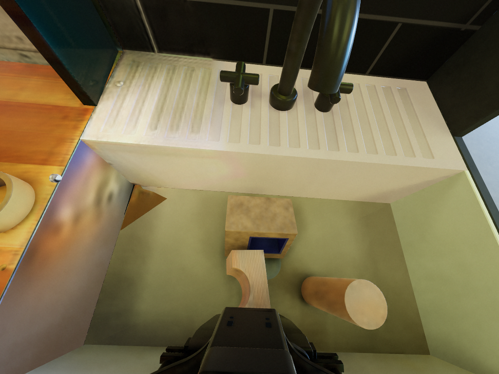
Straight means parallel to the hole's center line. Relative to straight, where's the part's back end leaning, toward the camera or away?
It's leaning away from the camera.
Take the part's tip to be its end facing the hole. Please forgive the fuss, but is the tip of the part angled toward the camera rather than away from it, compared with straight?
Yes
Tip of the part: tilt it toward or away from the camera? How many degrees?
Away, 8°
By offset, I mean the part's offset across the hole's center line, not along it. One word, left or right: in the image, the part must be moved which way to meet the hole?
right
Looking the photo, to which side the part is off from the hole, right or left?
Left
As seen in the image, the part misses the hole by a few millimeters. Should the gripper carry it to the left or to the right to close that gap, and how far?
To the right, 21.2 mm
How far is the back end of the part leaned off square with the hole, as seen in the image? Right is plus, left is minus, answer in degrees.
5°
